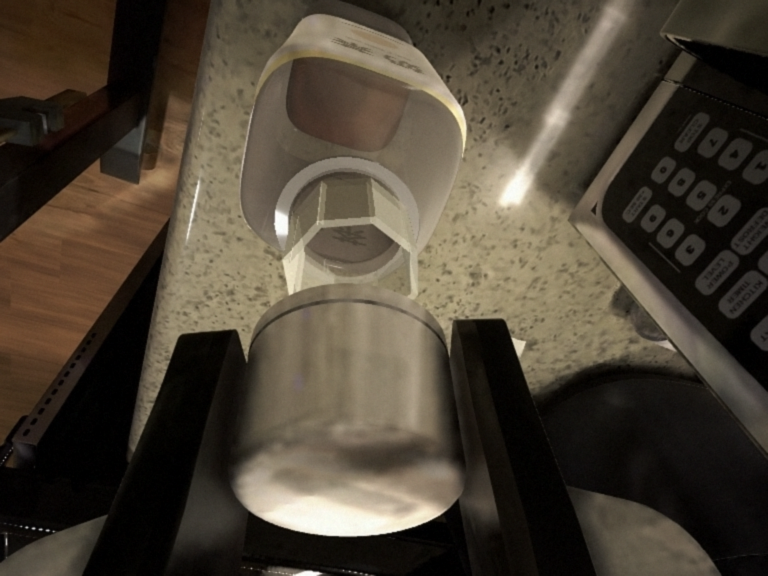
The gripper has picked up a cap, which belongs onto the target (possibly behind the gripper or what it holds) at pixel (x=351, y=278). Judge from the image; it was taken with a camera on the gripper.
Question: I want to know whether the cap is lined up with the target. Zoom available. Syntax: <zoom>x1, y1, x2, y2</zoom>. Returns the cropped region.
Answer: <zoom>160, 100, 600, 540</zoom>
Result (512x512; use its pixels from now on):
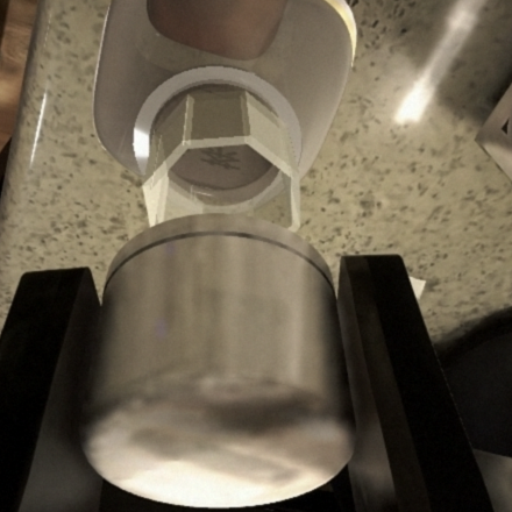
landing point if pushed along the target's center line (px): [220, 220]
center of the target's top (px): [222, 207]

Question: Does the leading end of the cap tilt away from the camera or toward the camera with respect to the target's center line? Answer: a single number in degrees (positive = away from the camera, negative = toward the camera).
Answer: -9

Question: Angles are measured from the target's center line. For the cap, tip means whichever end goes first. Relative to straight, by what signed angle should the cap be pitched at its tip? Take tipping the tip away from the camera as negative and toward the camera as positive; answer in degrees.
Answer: -9°
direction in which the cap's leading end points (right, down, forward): [-0.04, -0.67, 0.74]
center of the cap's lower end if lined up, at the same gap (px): [223, 280]
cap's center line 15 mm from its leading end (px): [219, 393]
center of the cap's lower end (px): [220, 294]
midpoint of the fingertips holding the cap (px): [218, 313]
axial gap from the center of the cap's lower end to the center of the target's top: 18.2 mm

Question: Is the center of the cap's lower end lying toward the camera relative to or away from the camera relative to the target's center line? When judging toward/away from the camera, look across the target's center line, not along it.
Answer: away

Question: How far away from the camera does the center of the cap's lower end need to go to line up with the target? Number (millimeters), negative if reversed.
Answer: -2.5
